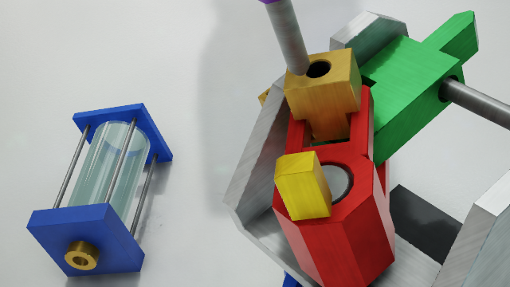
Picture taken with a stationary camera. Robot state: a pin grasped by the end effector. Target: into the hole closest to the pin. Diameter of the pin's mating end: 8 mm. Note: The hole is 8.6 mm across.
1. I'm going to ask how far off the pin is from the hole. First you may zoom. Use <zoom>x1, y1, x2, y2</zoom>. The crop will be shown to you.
<zoom>230, 0, 350, 120</zoom>
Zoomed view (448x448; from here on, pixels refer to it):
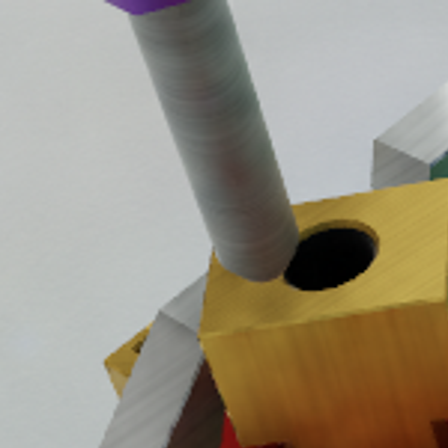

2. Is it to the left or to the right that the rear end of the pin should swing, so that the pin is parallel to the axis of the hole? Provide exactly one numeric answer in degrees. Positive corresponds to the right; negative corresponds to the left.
-1

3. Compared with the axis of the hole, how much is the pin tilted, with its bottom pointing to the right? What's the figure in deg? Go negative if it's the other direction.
-1
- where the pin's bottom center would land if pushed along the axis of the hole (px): (274, 289)
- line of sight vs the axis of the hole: 52°
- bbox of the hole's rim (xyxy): [282, 224, 372, 287]
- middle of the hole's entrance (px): (327, 255)
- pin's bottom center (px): (263, 259)
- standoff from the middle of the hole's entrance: 4 mm

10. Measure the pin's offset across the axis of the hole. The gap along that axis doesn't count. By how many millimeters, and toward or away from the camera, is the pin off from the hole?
2 mm toward the camera.

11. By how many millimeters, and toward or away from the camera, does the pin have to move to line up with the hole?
2 mm away from the camera.

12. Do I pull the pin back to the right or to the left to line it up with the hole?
right

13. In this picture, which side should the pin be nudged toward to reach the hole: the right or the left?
It should be nudged toward the right.

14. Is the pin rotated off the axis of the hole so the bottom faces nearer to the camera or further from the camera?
further
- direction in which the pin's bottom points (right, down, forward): [0.21, 0.39, 0.90]
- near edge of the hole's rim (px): (337, 283)
